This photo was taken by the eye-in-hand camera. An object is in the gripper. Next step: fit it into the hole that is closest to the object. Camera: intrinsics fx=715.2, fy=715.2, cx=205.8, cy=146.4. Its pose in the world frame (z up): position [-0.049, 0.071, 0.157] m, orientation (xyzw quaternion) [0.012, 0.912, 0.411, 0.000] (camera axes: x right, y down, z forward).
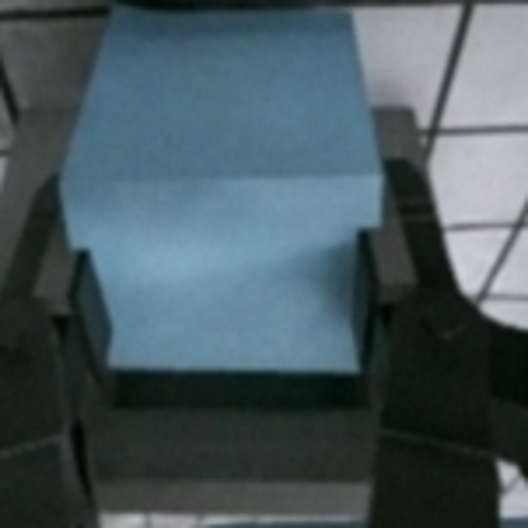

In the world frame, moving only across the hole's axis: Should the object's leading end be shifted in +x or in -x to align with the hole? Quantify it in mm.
0.3 mm -x
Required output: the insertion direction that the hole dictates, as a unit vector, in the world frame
[0.00, 1.00, 0.00]
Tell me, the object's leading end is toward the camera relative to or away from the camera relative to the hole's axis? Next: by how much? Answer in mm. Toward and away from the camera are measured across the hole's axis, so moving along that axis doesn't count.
2.7 mm away
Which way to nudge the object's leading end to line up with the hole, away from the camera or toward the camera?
toward
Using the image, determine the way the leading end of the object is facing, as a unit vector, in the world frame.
[-0.03, 0.99, 0.14]
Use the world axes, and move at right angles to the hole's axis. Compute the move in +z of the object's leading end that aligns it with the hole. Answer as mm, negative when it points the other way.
2.7
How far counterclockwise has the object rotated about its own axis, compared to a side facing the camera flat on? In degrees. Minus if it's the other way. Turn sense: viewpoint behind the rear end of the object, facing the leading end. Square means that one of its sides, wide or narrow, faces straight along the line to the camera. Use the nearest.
-4
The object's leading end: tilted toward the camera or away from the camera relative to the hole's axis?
toward
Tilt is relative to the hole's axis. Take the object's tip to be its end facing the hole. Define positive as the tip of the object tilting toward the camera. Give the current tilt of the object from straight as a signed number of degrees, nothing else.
8
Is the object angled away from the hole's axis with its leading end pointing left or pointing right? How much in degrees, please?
2 deg right
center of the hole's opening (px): x=235, y=289
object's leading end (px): x=233, y=263
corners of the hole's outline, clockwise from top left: x=127, y=191, x=343, y=193, x=372, y=413, x=100, y=408
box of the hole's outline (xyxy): [100, 191, 372, 413]
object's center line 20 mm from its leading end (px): x=230, y=195
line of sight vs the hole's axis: 30 deg
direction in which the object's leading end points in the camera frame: [0.06, 0.76, 0.65]
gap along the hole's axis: 6.0 mm
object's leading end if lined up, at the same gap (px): x=235, y=274
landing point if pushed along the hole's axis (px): x=233, y=278
